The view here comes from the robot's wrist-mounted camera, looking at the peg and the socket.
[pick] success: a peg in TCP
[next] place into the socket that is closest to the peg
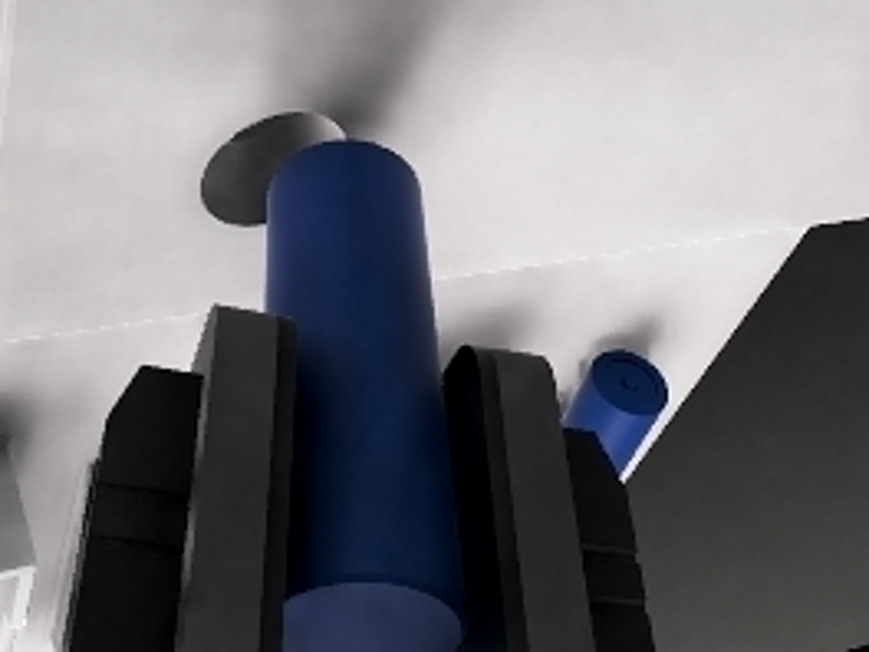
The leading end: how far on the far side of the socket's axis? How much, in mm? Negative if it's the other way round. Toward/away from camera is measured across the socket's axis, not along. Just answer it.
-0.9
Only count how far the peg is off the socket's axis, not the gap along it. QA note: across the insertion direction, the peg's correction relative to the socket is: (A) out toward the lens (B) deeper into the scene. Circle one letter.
B
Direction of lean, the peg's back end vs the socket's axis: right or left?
left
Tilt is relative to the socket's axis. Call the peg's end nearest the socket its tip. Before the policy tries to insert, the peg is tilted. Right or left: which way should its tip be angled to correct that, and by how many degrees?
Left, 18 degrees
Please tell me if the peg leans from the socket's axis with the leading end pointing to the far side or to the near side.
far side
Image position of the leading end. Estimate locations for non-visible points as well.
(344, 195)
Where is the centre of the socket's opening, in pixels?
(275, 171)
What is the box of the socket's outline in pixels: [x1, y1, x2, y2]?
[201, 113, 346, 225]
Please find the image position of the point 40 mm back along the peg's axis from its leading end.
(356, 530)
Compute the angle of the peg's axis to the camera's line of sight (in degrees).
42 degrees
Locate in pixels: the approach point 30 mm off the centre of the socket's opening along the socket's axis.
(387, 391)
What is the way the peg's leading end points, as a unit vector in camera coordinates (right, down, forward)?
[0.00, -0.65, 0.76]
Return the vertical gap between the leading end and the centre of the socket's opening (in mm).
8.0 mm
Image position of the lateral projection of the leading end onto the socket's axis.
(302, 224)
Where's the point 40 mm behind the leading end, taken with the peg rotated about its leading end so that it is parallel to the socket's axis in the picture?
(528, 527)
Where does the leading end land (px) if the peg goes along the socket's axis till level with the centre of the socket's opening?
(316, 144)
